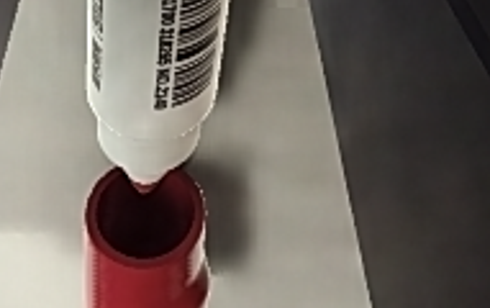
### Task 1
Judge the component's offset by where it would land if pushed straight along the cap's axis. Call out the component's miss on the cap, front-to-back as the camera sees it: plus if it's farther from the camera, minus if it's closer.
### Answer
+2.2 mm
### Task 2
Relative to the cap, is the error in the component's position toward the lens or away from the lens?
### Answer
Away from the lens
